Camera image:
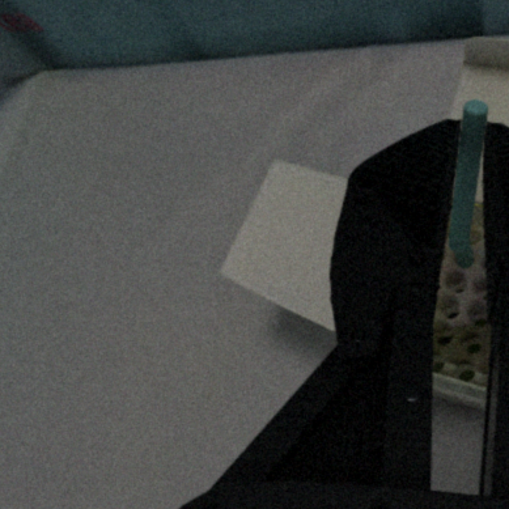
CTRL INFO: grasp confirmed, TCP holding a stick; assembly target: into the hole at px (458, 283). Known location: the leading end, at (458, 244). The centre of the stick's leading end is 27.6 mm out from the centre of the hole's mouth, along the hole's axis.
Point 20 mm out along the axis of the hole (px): (453, 267)
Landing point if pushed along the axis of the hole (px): (464, 268)
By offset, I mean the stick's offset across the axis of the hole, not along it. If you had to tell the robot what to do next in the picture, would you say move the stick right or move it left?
I'd say move it left.
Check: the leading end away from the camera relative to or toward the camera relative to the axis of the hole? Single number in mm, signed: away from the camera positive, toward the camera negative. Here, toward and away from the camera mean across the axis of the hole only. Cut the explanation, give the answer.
6.4
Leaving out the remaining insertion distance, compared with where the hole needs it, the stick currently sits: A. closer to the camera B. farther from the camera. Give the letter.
B
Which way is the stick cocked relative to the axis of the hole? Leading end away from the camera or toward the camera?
Toward
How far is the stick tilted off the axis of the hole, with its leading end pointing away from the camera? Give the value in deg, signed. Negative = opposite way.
-13
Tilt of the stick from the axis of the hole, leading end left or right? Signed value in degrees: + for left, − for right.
14
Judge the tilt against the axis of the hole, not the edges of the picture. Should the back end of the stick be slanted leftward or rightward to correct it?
It should be slanted leftward.
